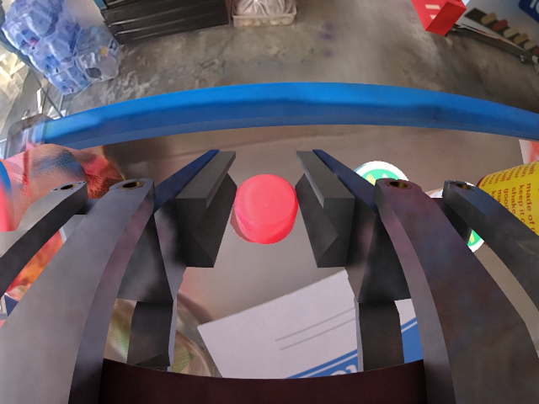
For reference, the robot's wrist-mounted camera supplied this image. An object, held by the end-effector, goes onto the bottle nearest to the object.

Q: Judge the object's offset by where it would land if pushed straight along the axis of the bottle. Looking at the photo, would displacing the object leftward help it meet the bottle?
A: Yes
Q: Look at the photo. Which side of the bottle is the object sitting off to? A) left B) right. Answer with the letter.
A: B
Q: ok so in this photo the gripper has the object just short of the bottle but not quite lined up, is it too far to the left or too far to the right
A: too far to the right
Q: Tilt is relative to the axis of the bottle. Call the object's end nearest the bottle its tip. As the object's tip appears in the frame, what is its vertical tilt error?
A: Tip tilted down
